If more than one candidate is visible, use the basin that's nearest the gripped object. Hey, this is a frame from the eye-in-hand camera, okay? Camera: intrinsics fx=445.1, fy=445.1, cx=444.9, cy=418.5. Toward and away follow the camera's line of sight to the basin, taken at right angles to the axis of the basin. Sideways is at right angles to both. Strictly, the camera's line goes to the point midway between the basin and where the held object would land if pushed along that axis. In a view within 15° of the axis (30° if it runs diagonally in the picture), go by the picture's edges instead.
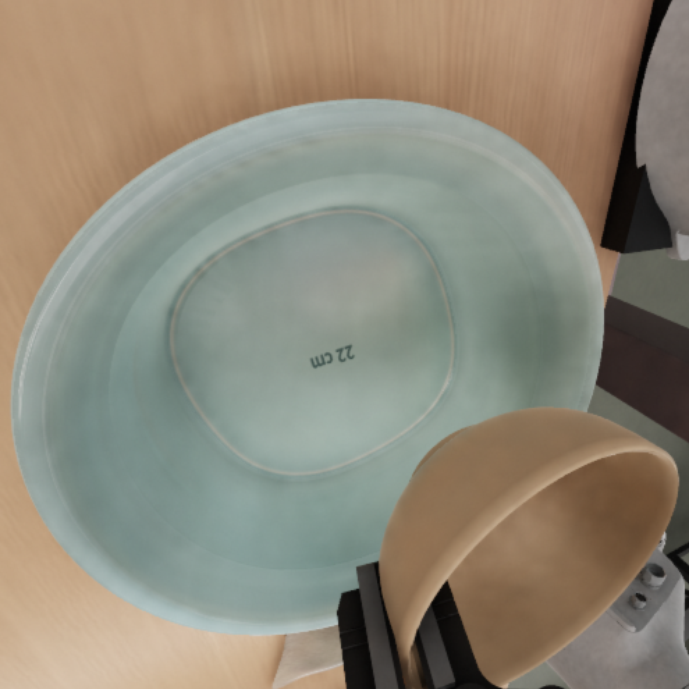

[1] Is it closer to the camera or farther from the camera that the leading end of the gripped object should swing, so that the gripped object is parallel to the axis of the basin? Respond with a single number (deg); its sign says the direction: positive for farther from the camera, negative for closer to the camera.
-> 0.8
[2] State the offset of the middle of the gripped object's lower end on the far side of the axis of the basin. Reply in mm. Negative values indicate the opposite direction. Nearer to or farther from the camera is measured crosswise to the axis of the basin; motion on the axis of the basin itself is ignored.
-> 12
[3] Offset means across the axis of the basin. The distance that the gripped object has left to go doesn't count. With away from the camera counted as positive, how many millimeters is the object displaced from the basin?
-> 12 mm
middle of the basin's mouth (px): (394, 439)
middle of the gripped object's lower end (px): (464, 477)
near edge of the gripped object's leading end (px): (438, 442)
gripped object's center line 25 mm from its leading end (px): (502, 522)
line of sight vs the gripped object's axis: 52.4°
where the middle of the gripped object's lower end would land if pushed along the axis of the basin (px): (430, 438)
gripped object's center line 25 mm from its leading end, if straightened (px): (501, 522)
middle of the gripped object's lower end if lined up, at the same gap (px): (425, 481)
